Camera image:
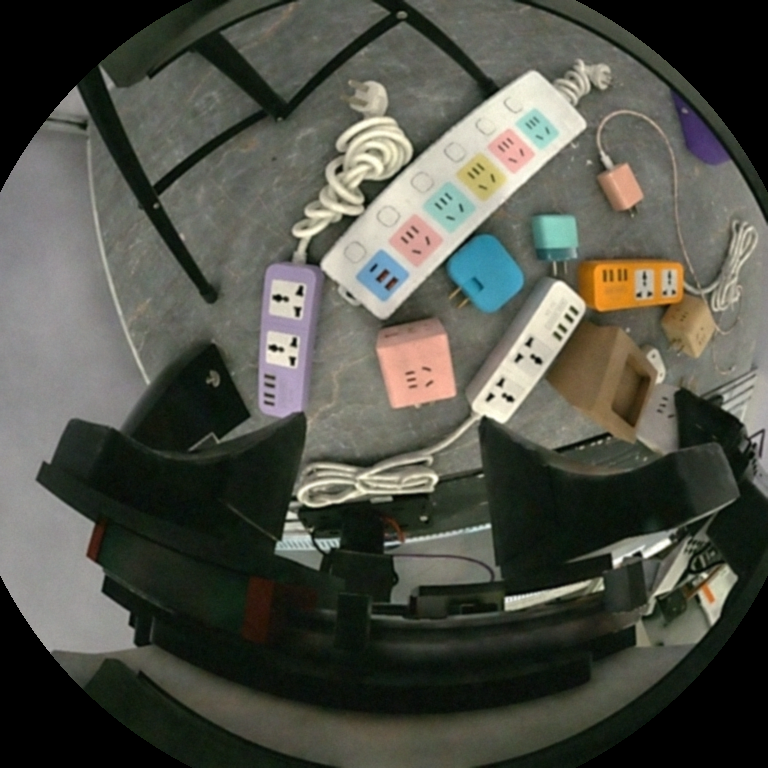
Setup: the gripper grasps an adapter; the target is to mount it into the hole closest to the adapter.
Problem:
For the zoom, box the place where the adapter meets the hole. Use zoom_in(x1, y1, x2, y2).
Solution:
zoom_in(550, 300, 730, 480)
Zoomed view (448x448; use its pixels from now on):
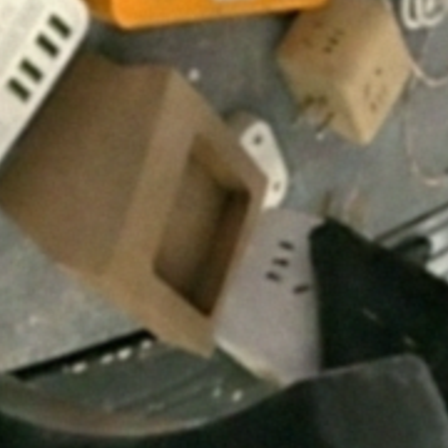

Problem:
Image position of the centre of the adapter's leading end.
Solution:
x=256, y=290

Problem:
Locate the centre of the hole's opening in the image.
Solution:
x=206, y=229

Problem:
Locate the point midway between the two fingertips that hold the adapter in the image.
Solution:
x=325, y=278

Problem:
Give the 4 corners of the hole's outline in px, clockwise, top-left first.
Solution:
x=195, y=127, x=253, y=193, x=210, y=322, x=147, y=270

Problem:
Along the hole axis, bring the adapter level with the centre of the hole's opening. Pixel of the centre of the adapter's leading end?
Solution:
x=214, y=279

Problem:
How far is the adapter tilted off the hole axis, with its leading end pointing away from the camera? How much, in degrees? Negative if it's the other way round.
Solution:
2

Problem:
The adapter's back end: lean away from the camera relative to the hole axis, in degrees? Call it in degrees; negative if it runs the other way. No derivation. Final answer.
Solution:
-2

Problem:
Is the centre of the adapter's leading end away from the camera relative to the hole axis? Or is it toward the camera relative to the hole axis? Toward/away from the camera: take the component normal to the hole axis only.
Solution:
away

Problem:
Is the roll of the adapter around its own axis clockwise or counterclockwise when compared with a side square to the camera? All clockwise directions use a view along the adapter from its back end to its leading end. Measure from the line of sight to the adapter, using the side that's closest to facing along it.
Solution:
clockwise

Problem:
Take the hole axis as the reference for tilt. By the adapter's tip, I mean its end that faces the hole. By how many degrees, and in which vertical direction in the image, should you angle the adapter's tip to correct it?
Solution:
4° down

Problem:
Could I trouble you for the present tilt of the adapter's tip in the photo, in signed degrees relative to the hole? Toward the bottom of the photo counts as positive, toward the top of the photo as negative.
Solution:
-4°
